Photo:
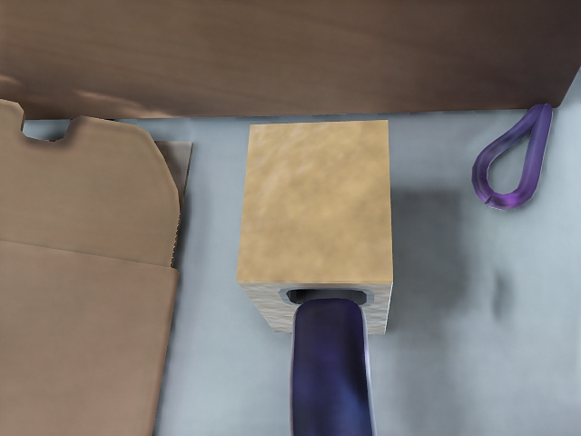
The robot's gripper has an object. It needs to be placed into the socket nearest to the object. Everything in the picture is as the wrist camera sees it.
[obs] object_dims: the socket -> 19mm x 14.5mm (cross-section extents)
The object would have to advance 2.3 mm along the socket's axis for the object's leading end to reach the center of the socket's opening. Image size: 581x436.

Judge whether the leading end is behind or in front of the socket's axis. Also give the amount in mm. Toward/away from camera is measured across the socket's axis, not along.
3.3 mm in front
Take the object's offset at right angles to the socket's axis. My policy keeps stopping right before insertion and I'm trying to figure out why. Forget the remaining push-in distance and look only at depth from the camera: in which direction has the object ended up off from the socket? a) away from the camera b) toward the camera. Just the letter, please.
b
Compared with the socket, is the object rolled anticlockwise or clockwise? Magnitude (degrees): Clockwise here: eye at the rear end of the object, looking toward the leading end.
1.1° clockwise
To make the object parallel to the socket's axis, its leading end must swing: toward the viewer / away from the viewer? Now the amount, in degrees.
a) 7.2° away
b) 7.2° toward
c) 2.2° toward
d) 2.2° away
b
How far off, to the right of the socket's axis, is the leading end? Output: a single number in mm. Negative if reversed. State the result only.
0.4
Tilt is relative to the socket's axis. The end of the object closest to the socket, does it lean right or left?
It leans left.
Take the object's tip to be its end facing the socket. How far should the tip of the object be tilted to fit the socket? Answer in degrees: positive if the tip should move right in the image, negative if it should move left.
+3.2°
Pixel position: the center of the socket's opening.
[326, 297]
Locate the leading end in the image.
[328, 303]
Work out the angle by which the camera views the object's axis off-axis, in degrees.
68.1
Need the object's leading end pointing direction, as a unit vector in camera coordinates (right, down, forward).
[0.00, -0.86, 0.52]
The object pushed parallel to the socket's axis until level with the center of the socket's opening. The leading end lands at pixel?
[328, 294]
